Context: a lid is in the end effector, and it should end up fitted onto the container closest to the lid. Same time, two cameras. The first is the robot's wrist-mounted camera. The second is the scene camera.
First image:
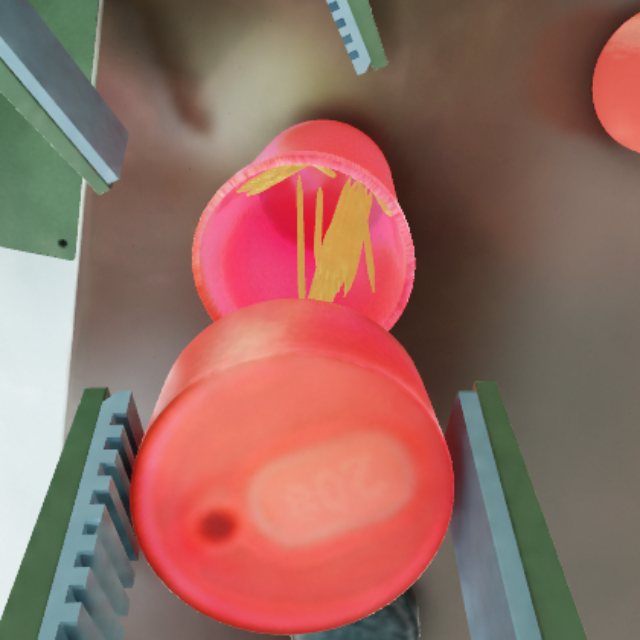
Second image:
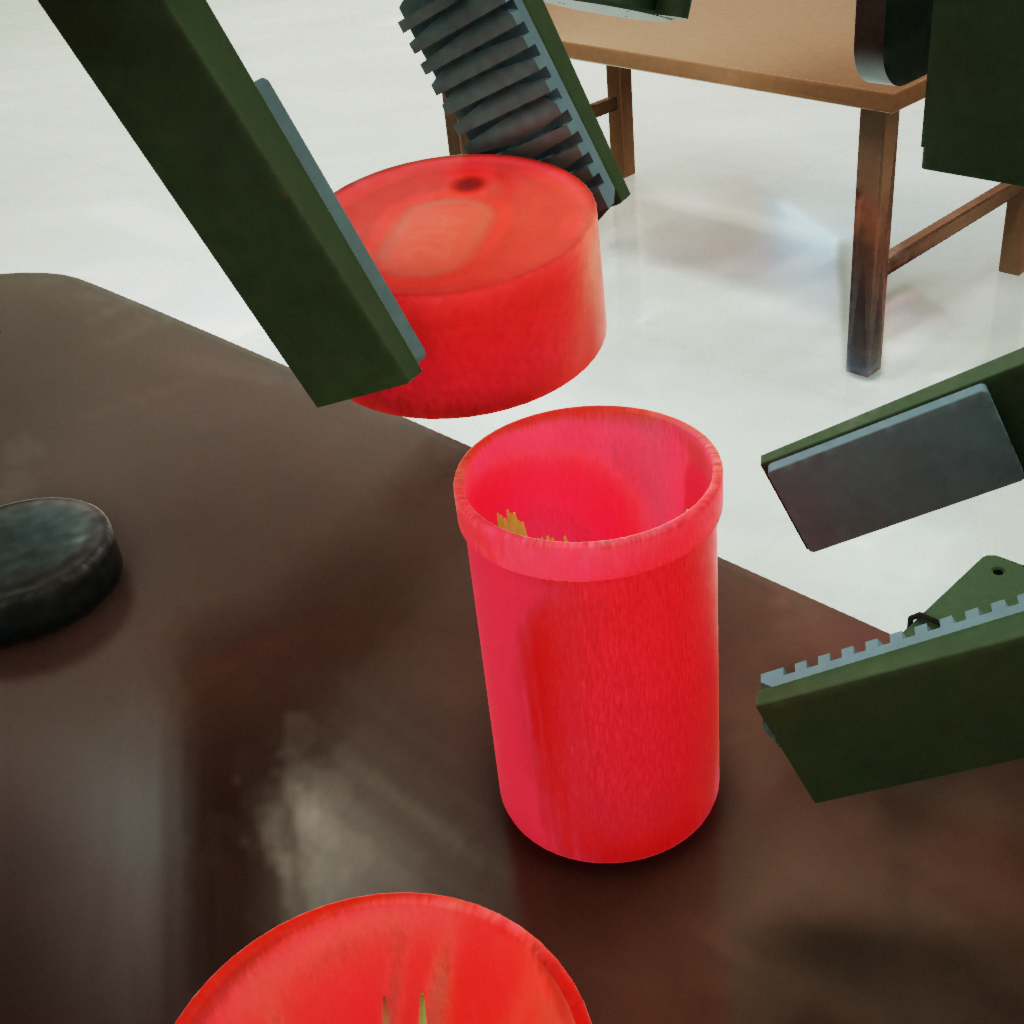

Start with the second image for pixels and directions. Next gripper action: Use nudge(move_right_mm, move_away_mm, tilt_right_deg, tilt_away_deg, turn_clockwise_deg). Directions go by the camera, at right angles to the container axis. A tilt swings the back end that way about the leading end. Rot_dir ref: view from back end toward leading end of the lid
nudge(19.5, -14.1, 1, 7, 0)
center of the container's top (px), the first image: (302, 267)
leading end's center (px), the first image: (294, 425)
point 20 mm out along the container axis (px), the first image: (293, 304)
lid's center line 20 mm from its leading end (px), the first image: (294, 493)
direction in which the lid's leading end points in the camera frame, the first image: [-0.07, -0.23, 0.97]
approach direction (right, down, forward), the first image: [0.03, -0.29, 0.96]
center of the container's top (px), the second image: (586, 469)
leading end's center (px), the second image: (462, 333)
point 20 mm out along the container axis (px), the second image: (579, 368)
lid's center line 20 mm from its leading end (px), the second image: (447, 231)
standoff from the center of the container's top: 22.1 mm
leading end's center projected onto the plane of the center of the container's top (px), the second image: (476, 440)
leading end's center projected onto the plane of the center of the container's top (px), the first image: (304, 368)
